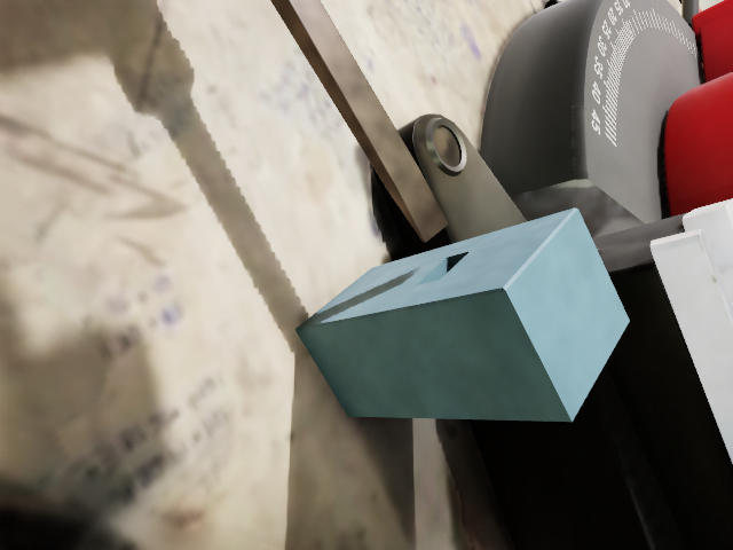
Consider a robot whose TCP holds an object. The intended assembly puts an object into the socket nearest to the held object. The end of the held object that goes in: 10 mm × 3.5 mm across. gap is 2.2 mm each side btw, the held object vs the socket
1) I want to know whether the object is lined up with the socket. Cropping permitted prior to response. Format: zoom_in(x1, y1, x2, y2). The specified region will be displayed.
zoom_in(350, 120, 550, 320)
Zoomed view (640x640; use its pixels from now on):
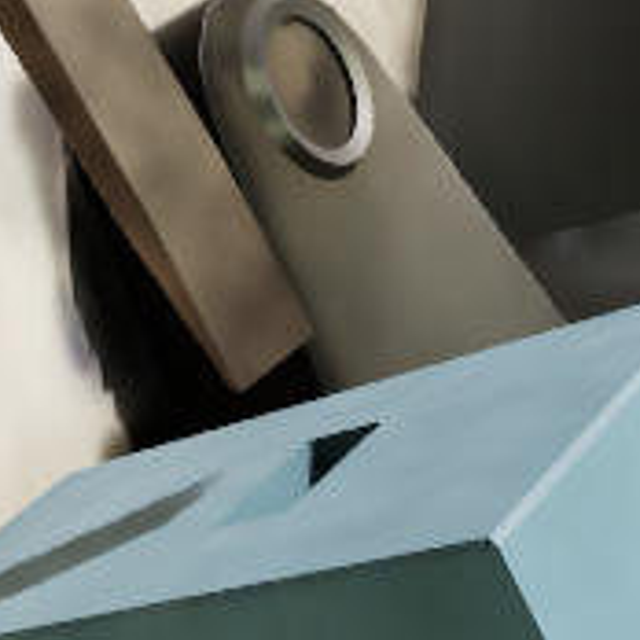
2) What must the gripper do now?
Swing the object's back end 3 degrees right and 3 degrees to the near side, pivoting on its leading end. Twist it 6 degrees counterclockwise, as seen from its back end. Move the object 2 mm left and 7 mm to the near side. Then slide it straight in.
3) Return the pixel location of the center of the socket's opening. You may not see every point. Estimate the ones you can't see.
(298, 474)
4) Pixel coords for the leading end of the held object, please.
(276, 363)
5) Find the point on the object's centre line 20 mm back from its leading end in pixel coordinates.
(144, 146)
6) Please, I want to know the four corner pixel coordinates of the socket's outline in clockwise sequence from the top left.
(210, 530), (308, 440), (384, 419), (287, 512)
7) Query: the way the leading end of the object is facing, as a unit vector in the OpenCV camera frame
[0.53, 0.84, 0.14]
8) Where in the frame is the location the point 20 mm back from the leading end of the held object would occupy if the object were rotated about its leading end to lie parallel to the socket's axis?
(158, 138)
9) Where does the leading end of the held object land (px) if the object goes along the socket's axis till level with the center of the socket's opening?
(315, 439)
